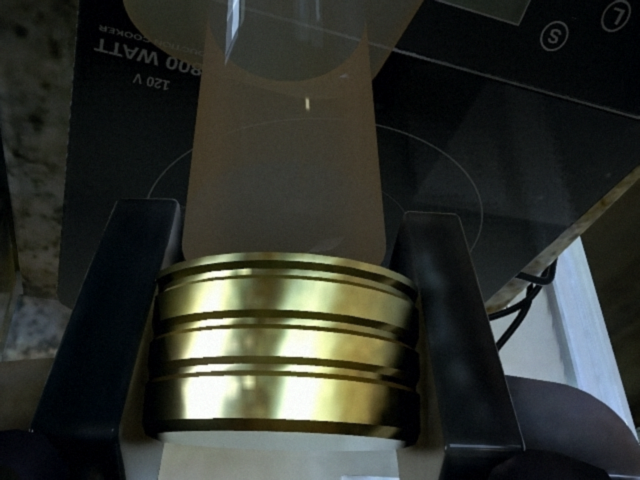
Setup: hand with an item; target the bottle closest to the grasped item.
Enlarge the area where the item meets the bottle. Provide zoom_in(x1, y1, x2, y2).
zoom_in(120, 70, 510, 460)
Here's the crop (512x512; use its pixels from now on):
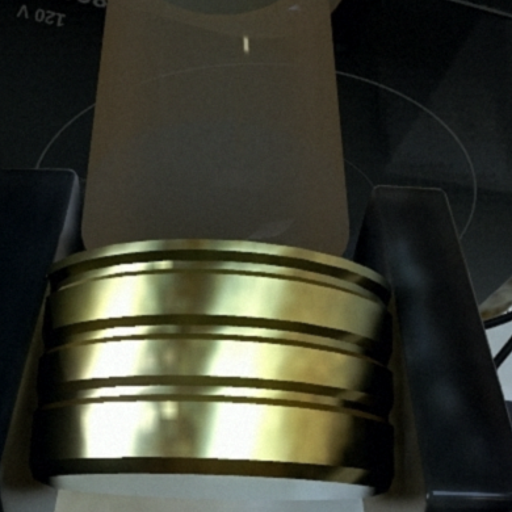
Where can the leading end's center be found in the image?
(218, 294)
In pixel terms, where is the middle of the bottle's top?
(215, 238)
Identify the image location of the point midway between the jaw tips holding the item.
(220, 257)
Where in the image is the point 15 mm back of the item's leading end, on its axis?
(210, 469)
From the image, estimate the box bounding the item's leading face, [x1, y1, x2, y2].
[40, 236, 394, 334]
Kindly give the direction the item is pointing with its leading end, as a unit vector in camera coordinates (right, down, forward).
[0.03, -0.94, 0.35]
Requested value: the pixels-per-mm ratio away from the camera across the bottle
6.0
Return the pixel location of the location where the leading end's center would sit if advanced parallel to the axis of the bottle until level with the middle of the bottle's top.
(219, 235)
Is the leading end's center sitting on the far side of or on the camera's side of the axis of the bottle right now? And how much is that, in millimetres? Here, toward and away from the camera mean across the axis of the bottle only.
camera's side, 0.5 mm
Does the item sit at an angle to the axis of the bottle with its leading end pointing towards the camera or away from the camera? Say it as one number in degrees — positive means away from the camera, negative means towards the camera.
-14
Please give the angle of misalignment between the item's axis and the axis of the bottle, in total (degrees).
15°
